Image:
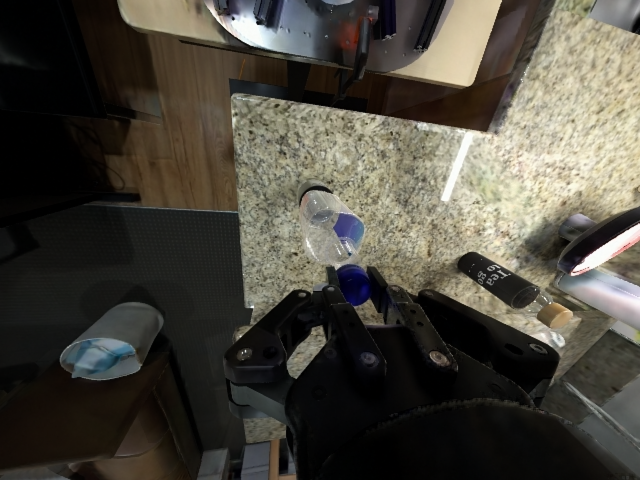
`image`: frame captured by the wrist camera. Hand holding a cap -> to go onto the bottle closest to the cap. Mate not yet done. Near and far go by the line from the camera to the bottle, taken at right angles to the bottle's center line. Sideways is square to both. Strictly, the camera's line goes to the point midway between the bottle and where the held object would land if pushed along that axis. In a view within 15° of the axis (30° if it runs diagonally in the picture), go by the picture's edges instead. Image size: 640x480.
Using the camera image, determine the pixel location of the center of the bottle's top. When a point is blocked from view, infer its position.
[347, 263]
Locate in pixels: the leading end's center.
[349, 279]
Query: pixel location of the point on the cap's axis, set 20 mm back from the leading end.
[354, 292]
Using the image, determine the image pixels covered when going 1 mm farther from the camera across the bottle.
0.9
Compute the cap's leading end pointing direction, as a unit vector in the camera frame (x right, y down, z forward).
[-0.04, -0.31, 0.95]
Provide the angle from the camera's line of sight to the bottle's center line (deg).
36 degrees
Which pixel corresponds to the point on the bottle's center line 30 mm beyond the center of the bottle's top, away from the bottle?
[358, 285]
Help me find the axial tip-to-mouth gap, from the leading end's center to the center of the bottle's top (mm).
6 mm
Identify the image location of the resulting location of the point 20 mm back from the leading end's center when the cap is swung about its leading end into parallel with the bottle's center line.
[357, 295]
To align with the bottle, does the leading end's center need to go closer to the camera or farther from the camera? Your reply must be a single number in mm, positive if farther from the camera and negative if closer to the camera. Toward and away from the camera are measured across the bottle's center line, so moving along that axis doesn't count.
-12
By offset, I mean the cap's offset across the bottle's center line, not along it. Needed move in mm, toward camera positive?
12 mm
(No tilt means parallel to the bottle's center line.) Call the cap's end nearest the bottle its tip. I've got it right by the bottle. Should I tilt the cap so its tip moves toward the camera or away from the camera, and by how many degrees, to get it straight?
Tip toward the camera, 9°
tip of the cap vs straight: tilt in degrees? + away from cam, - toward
+9°
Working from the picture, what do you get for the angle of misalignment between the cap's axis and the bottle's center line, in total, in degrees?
10 degrees
